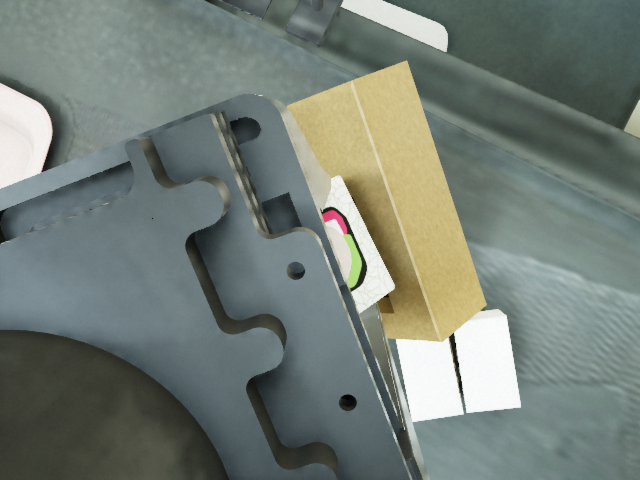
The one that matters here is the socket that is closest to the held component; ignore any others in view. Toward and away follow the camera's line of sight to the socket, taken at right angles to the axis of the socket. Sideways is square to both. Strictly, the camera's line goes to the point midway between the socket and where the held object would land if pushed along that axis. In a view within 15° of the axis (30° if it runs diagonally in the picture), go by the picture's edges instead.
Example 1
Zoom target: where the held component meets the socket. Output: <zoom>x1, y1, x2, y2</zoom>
<zoom>190, 110, 470, 390</zoom>
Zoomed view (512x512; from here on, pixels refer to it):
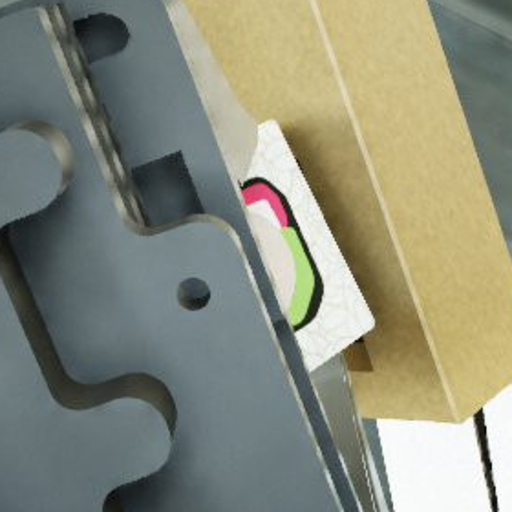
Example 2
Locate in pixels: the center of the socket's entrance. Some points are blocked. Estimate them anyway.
[290, 270]
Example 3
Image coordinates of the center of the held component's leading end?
[285, 237]
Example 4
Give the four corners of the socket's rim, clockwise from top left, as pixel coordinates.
[209, 174], [299, 157], [376, 372], [282, 369]
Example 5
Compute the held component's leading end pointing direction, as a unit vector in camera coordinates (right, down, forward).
[0.68, -0.39, 0.62]
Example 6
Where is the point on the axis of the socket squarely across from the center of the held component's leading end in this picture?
[277, 278]
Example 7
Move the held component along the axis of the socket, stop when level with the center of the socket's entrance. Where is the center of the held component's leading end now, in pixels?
[298, 229]
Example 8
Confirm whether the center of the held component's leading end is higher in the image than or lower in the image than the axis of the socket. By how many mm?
Higher, 5.2 mm
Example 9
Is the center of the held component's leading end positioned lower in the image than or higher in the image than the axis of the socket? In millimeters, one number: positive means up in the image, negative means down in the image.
5.2
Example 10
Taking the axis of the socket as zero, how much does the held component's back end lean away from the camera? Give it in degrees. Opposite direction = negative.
-1
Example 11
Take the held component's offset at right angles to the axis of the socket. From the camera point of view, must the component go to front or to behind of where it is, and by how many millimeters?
To behind, 7.6 mm
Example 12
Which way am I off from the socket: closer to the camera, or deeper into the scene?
Closer to the camera.
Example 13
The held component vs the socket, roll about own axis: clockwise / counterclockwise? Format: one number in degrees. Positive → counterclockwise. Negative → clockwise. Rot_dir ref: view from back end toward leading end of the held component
10
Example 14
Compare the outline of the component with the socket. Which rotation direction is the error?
Counterclockwise
